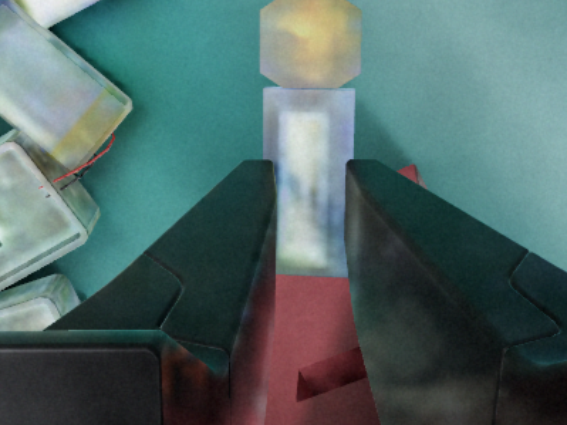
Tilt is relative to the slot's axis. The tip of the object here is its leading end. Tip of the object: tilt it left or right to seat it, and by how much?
Right by 27°
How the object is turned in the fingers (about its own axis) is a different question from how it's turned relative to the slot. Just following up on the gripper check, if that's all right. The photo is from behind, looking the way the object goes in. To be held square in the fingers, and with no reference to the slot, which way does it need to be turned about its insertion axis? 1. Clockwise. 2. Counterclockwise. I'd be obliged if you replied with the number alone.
2
